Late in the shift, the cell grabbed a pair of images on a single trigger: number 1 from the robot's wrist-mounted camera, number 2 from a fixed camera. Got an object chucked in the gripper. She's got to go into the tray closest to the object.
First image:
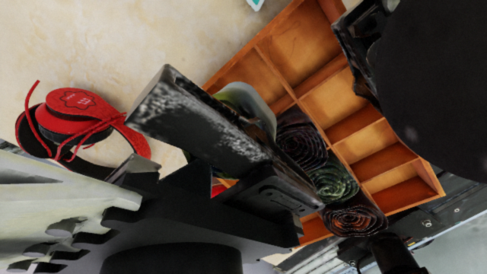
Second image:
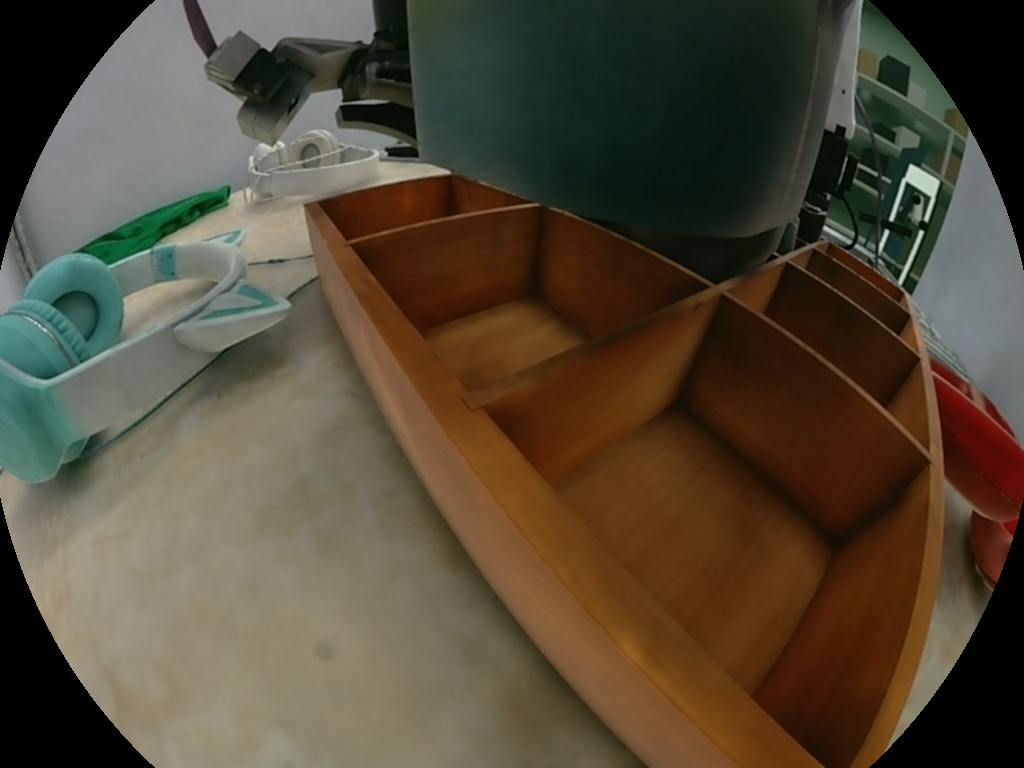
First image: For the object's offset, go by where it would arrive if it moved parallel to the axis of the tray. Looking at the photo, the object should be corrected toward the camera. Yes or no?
Yes

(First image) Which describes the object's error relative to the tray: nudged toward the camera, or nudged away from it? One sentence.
It's nudged away from the camera.

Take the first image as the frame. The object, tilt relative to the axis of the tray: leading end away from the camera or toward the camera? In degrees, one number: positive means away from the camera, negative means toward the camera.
1

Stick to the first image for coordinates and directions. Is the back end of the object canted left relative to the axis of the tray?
Yes

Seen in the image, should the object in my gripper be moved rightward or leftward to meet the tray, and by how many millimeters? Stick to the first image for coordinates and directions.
Rightward, 4.8 mm

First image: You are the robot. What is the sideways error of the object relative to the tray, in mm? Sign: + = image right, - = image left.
-4.8 mm
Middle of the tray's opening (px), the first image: (249, 96)
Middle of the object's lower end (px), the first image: (237, 120)
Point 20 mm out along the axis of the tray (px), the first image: (247, 101)
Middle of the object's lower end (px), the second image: (619, 160)
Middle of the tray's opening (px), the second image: (523, 254)
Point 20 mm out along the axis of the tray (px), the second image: (528, 187)
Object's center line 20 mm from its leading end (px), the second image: (628, 78)
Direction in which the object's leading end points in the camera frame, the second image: [-0.01, 0.68, 0.74]
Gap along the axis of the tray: 31.6 mm
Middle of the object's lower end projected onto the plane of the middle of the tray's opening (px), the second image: (598, 279)
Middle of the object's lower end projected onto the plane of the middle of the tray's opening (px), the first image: (240, 111)
